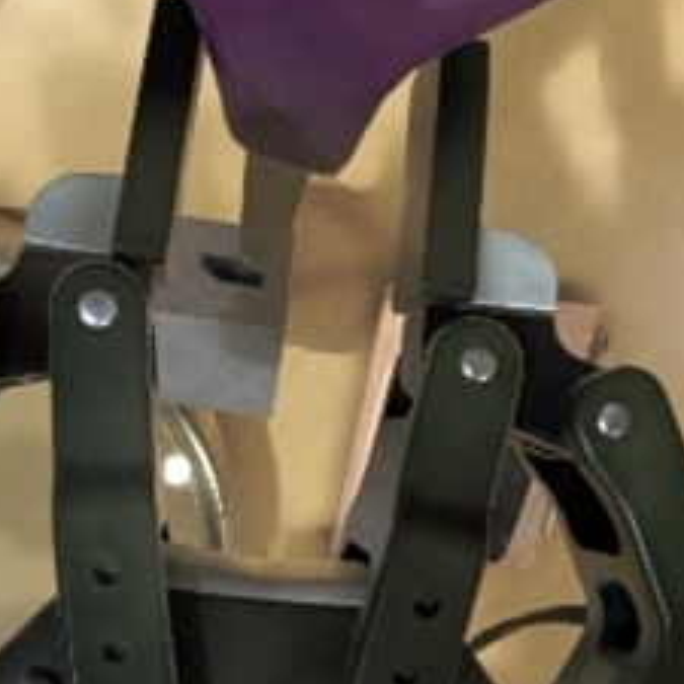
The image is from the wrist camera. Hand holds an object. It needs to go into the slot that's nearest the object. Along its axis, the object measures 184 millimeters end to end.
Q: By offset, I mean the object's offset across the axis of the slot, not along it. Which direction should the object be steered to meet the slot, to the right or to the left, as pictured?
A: It should be steered to the left.
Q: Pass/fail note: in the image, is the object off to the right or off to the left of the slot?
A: Off to the right
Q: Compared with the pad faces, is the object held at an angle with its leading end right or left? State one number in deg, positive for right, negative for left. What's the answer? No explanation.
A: 2
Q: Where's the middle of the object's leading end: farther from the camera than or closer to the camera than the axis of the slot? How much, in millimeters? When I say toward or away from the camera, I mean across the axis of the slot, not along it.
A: 3.6 mm closer
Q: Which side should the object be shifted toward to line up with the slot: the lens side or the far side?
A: the far side
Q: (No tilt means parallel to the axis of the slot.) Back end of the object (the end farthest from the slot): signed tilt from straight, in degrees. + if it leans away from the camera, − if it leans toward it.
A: -17°
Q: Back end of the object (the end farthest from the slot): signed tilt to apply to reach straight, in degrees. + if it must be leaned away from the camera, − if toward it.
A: 17°
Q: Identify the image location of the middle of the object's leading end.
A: (258, 259)
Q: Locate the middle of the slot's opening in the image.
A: (232, 270)
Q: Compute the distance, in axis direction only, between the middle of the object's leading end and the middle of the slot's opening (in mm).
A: 11.1
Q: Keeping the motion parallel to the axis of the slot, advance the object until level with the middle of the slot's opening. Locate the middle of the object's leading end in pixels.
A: (255, 285)
